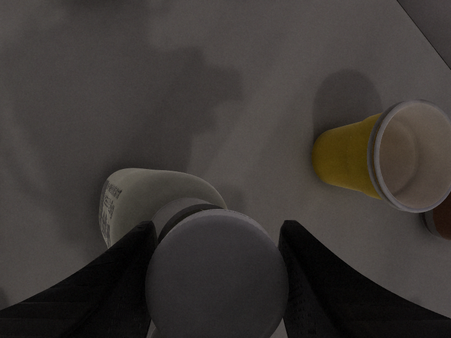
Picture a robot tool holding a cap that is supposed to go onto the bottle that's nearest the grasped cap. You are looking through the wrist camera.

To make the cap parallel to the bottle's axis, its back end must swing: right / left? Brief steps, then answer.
Leading end at (218, 272)
10 mm back along its center line: (217, 281)
If it were straight, that would be at (230, 282)
The difference has a component of 12.4 px left
At about 3.33 px/mm, that's 12.4 / 3.33 = 3.7 mm
Its back end leans asin(3.7 / 10) = 22° that way, so its leading end points right
Final answer: Right

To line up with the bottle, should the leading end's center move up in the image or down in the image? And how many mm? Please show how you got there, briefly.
Leading end at (218, 272), bottle at (202, 251)
Gap along the axis ≈ 16.8 mm
Pushed straight on, it lands at (201, 259)
Its miss has a component of 7.6 px down in the image
Scale that way ≈ 2.86 px/mm
Offset = 7.6 / 2.86 = 2.7 mm
Final answer: 2.7 mm up

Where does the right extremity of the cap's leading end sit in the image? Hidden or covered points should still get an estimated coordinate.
(281, 271)

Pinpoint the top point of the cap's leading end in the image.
(218, 208)

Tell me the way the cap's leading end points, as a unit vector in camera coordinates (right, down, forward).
[0.00, 0.03, 1.00]

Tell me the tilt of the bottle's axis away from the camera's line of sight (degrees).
23

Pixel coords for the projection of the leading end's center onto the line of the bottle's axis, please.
(219, 263)

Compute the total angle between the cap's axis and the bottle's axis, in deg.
22
